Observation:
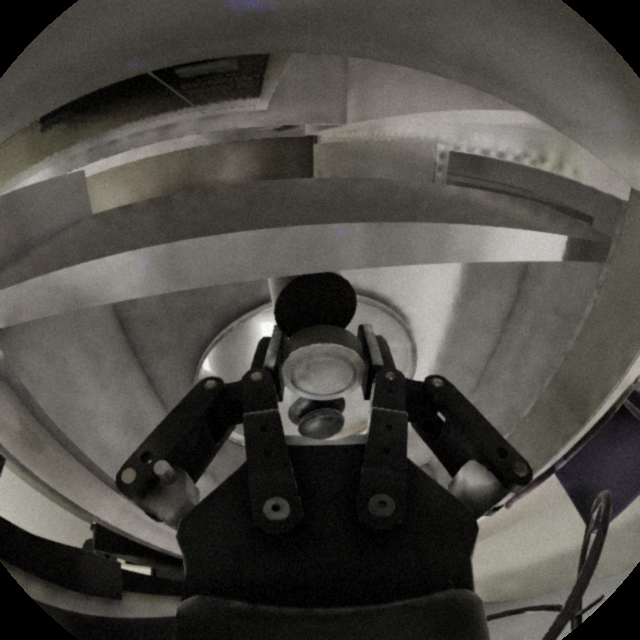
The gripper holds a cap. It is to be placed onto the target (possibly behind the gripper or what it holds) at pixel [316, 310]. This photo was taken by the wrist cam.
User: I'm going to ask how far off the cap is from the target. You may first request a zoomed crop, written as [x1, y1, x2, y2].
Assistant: [230, 230, 420, 420]
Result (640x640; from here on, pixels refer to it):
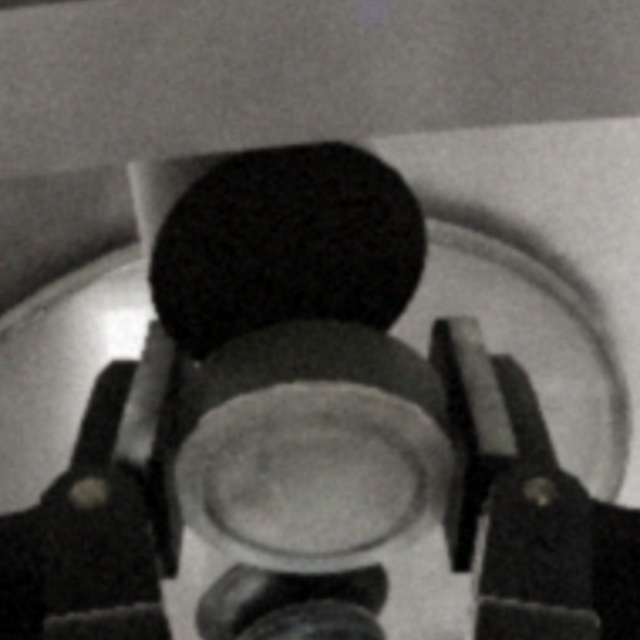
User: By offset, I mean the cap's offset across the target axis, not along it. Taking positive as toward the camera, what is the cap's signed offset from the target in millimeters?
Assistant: -21.4 mm
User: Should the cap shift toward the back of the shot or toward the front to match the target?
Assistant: Toward the front
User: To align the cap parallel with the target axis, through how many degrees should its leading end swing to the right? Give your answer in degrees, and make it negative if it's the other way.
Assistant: -13.0
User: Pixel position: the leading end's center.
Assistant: (313, 424)
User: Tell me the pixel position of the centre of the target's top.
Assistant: (292, 269)
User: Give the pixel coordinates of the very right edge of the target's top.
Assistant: (425, 218)
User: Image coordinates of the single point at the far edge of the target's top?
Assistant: (329, 370)
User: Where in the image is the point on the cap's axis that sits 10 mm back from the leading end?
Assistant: (315, 476)
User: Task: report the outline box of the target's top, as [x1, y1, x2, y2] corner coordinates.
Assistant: [147, 138, 427, 381]
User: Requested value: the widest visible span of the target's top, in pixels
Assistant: 285
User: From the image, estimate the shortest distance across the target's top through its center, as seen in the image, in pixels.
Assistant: 233
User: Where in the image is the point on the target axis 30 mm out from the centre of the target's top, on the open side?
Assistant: (350, 409)
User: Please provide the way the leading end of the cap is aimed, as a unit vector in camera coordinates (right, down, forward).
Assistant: [-0.02, -0.63, 0.78]
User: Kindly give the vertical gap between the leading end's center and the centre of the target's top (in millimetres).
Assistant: 8.5
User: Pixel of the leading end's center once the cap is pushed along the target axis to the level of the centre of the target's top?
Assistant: (299, 388)
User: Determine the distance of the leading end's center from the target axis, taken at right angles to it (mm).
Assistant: 22.1
